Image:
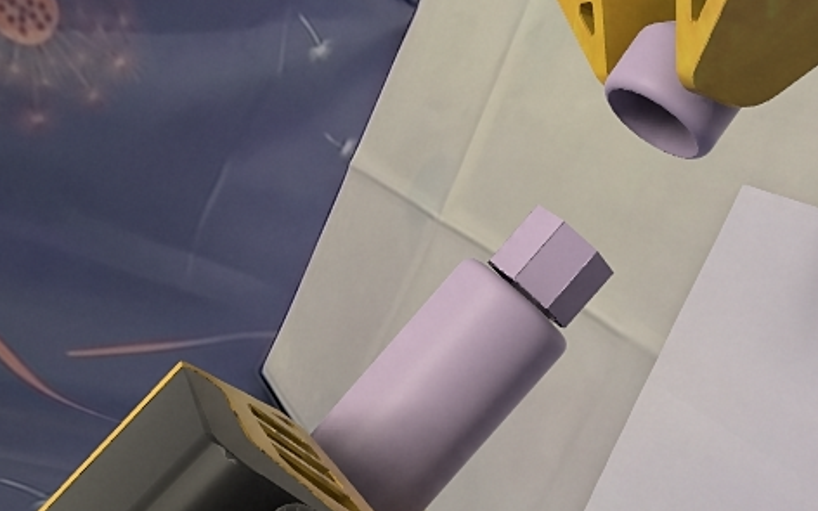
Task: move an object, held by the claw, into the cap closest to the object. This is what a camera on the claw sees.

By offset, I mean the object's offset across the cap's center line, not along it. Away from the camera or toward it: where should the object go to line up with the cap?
Away from it
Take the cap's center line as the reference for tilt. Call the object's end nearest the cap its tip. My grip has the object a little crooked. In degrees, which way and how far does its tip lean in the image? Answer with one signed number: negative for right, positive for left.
-6°
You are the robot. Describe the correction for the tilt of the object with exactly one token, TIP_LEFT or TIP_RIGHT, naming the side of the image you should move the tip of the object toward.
TIP_LEFT
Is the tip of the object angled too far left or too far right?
Too far right
